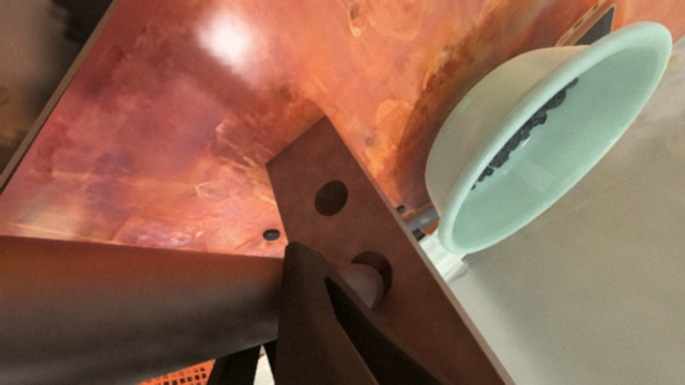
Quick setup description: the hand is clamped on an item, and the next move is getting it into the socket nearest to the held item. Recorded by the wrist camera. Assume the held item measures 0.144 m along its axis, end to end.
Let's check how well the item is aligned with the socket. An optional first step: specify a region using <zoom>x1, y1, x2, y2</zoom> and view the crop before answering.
<zoom>300, 230, 430, 360</zoom>
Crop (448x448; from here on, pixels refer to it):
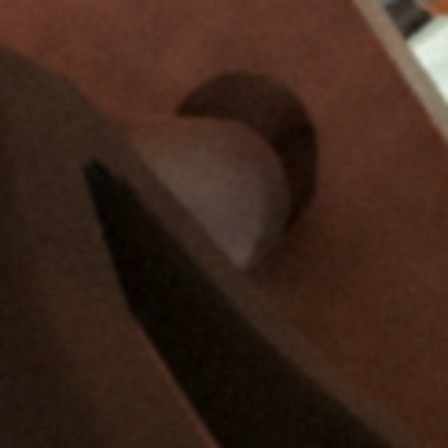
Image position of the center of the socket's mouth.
(237, 156)
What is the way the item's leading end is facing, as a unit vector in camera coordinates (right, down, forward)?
[0.44, 0.27, 0.85]
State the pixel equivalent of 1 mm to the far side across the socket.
5.6
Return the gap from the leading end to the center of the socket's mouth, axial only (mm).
4.1 mm
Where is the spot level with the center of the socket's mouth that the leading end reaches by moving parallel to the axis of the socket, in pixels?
(230, 198)
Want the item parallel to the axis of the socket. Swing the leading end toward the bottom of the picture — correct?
Yes
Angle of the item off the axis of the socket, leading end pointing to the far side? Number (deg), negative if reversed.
7
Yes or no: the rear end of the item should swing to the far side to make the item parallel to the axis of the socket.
Yes
